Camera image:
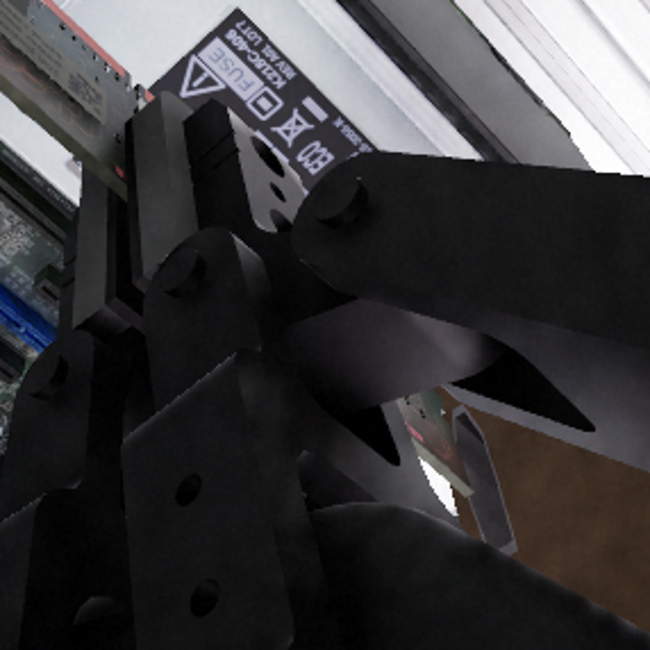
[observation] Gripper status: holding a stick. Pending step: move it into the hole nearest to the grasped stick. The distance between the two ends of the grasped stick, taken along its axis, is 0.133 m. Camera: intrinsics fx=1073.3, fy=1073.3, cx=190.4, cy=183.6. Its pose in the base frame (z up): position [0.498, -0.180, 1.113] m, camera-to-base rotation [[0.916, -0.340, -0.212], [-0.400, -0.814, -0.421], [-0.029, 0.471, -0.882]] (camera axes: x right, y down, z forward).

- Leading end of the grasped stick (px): (444, 420)
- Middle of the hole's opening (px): (479, 475)
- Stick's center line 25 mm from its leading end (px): (349, 333)
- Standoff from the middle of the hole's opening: 21.2 mm
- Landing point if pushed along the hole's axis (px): (523, 493)
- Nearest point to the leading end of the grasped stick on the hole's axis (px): (402, 406)
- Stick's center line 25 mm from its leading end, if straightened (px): (342, 326)

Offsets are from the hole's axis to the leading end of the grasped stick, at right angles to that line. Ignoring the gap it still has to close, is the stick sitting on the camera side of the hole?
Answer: Yes

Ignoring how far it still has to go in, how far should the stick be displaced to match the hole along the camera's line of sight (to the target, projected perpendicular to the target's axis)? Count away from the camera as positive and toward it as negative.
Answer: +10.9 mm

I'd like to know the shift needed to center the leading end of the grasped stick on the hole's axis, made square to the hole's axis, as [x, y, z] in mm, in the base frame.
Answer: [-6.4, -2.4, -9.0]

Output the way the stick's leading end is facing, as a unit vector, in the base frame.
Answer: [0.32, -0.94, -0.10]

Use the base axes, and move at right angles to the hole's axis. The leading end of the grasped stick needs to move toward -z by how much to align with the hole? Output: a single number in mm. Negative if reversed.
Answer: 9.0

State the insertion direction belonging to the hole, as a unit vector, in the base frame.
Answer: [0.35, -0.94, 0.00]

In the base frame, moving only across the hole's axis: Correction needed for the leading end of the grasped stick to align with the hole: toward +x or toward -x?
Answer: -x

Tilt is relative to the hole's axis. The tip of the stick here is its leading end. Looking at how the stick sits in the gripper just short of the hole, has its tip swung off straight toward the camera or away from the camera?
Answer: Its tip has swung 6° away from the camera.

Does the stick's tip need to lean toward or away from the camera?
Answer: It needs to lean toward the camera.
